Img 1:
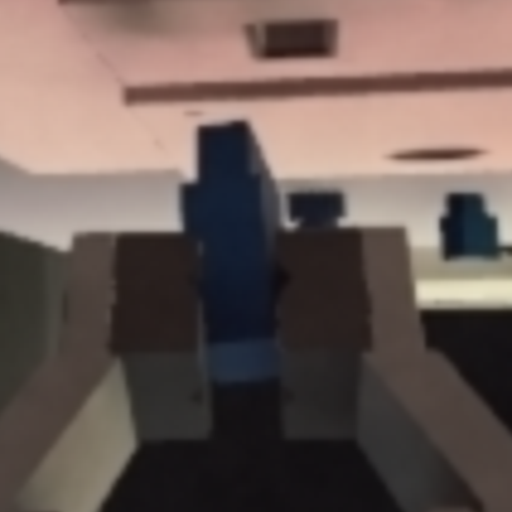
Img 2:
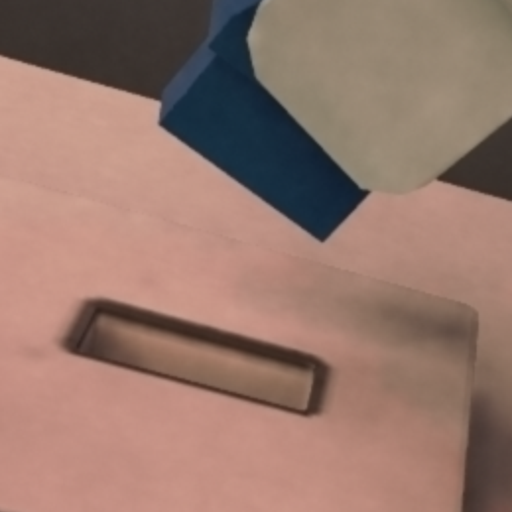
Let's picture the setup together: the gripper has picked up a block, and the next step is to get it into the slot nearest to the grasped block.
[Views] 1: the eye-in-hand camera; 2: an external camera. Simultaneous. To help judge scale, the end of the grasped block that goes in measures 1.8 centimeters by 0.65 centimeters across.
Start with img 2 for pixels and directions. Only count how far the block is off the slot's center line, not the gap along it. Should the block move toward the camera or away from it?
toward
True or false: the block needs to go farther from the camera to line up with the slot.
False
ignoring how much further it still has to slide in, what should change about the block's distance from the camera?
make it closer
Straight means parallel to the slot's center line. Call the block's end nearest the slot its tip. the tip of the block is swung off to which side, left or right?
left
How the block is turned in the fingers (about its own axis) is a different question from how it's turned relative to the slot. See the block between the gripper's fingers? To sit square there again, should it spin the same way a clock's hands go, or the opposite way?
It should spin the same way as a clock's hands, by 12°.
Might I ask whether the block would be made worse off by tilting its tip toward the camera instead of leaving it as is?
No
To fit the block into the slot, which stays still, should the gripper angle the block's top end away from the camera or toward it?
Angle the top end 3 degrees away from the camera.
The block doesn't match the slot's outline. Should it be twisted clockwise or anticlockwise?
clockwise
